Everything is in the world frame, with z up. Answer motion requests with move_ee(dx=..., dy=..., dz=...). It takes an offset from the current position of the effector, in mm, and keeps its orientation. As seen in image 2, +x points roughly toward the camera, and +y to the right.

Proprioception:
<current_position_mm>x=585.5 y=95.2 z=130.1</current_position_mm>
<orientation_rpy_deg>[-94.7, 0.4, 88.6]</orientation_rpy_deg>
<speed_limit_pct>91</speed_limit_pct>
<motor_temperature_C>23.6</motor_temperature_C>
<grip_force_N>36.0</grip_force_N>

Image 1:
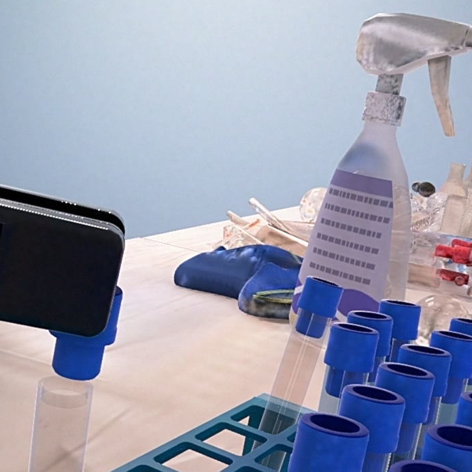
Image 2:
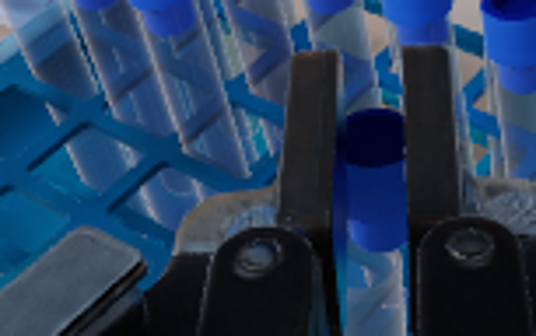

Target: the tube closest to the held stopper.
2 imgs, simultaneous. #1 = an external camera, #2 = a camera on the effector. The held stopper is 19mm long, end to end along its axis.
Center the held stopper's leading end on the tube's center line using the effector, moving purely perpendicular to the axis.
move_ee(dx=1.7, dy=-3.3, dz=0.0)
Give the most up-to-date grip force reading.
36.0 N
